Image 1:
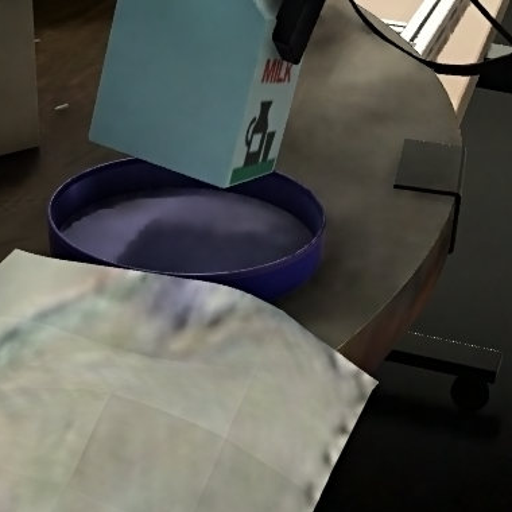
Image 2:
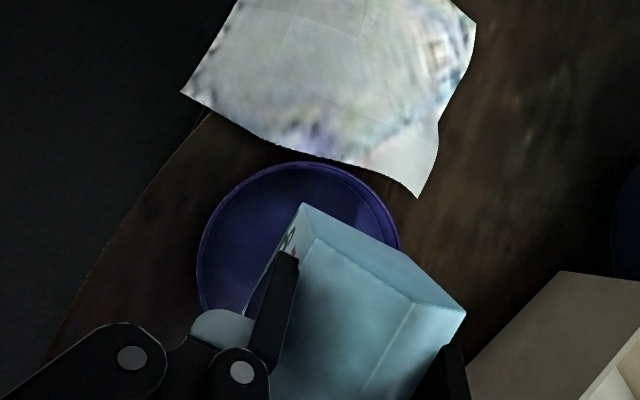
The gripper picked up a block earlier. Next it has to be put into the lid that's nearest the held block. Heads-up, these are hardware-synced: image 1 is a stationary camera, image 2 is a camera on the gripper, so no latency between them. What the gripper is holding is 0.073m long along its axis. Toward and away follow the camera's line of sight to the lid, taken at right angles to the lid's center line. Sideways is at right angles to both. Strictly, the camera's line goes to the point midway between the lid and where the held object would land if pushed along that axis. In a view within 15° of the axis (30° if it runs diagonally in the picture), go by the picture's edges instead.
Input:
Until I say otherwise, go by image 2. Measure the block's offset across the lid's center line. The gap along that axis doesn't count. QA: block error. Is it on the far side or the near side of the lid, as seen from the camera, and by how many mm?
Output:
Far side, 3.1 mm

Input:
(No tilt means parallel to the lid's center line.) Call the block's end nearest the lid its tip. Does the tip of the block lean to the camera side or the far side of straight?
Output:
It leans to the far side, by 9°.

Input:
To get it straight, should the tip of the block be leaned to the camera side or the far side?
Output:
Lean it 9° to the camera side.

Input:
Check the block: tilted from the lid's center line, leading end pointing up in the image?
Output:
yes

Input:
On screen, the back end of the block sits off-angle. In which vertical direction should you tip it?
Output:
Up
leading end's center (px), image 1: (185, 157)
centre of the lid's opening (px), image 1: (189, 208)
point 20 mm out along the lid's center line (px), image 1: (190, 155)
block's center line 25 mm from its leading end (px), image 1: (204, 87)
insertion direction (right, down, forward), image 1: [-0.12, 0.87, 0.49]
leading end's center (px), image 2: (325, 283)
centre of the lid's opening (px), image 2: (308, 267)
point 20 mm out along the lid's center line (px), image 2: (323, 273)
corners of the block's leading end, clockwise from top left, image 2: (301, 200), (407, 255), (347, 360), (241, 311)
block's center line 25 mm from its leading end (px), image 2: (332, 307)
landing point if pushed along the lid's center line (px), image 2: (311, 277)
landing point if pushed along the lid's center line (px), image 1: (184, 203)
